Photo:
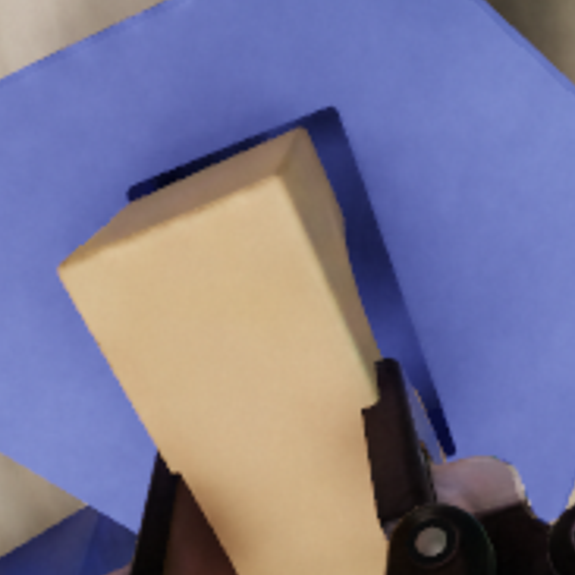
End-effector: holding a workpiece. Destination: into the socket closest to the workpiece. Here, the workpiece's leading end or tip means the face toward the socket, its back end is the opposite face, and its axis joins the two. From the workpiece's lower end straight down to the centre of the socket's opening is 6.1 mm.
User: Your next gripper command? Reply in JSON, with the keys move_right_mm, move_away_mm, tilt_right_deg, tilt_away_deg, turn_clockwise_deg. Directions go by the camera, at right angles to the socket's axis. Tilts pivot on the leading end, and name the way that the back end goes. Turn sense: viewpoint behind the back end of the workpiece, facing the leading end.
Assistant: {"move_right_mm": 1.9, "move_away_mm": 0.9, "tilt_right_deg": 6, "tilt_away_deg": 3, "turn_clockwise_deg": 3}
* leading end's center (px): (295, 341)
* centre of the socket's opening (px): (305, 332)
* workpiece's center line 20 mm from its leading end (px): (283, 383)
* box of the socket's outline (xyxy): [123, 100, 460, 510]
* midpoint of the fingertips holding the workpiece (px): (298, 431)
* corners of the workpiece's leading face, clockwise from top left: (125, 205), (304, 120), (451, 465), (289, 515)
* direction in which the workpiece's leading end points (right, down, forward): [0.14, -0.45, 0.88]
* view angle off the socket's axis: 25°
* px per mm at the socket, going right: 4.8
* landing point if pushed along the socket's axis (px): (295, 328)
